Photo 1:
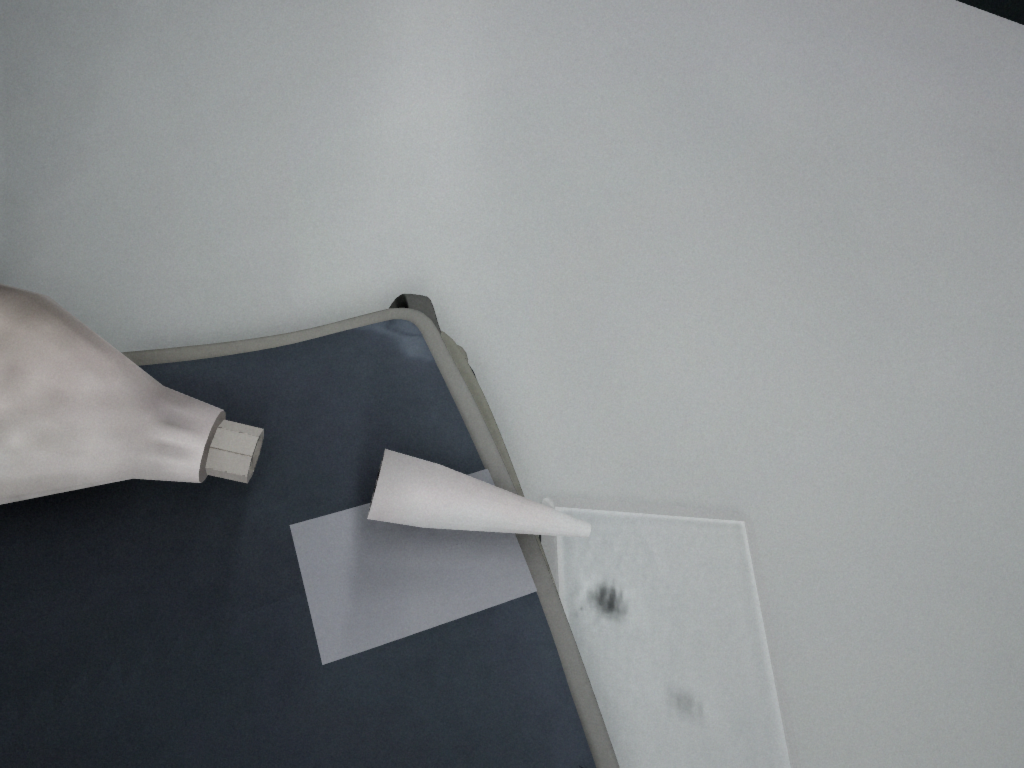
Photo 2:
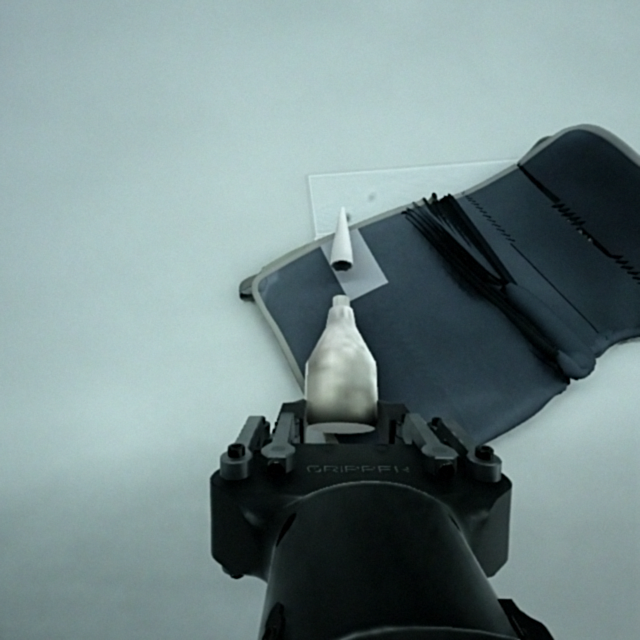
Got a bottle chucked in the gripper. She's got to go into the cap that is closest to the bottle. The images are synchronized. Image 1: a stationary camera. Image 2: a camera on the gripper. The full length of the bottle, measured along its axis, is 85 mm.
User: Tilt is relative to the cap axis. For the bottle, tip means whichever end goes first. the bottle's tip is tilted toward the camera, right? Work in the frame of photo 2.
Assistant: no
